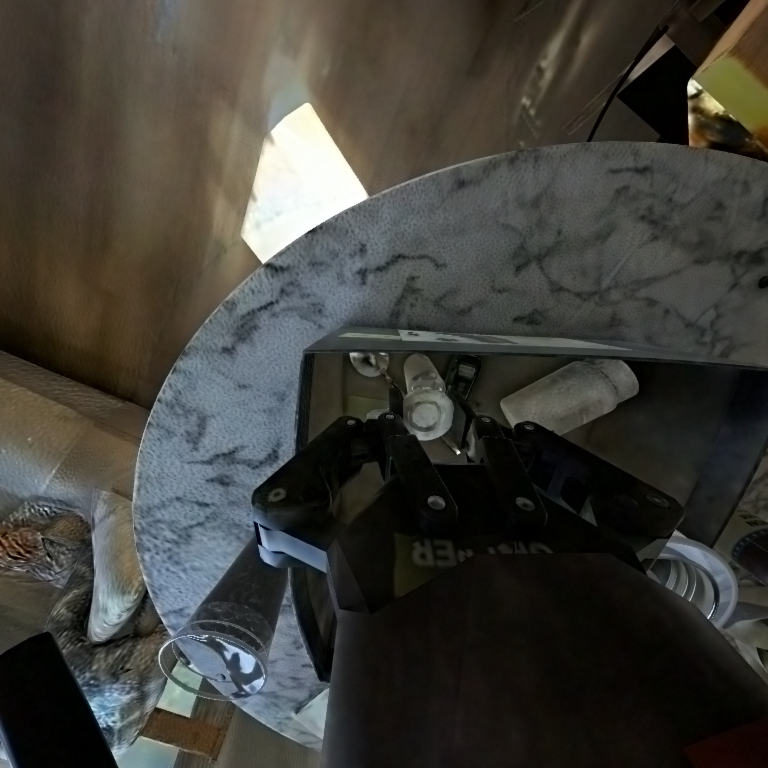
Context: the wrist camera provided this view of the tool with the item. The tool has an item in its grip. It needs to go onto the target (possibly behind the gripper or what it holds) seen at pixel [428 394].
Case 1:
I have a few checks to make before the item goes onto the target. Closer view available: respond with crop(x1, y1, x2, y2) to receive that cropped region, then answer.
crop(380, 350, 480, 450)
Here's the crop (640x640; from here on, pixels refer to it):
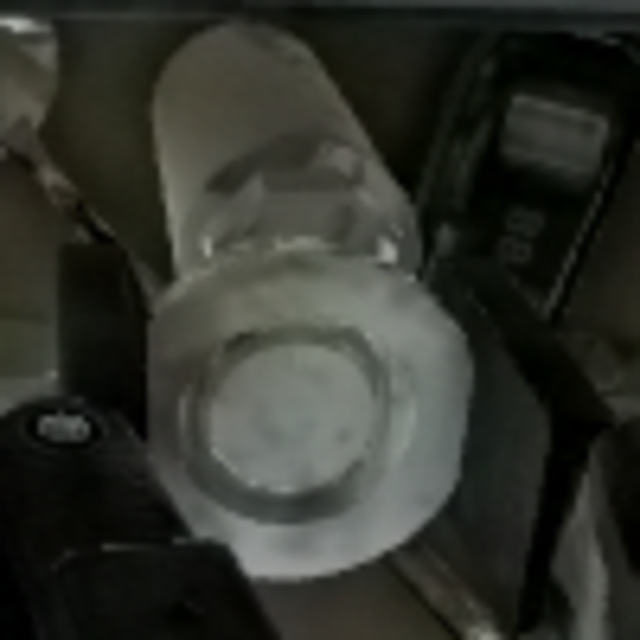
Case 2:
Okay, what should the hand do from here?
Tilt the item's tail end 5° closer to the camera, pivoting on its leading end. Shift the item 5.9 mm right. Then slide it straight on.
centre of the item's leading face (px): (274, 364)
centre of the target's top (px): (308, 284)
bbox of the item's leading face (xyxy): [135, 235, 415, 484]
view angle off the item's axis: 29°
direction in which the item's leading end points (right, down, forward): [-0.01, -0.38, 0.93]
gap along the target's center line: 16.6 mm
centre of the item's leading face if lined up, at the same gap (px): (329, 341)
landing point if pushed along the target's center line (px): (258, 305)
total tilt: 5°
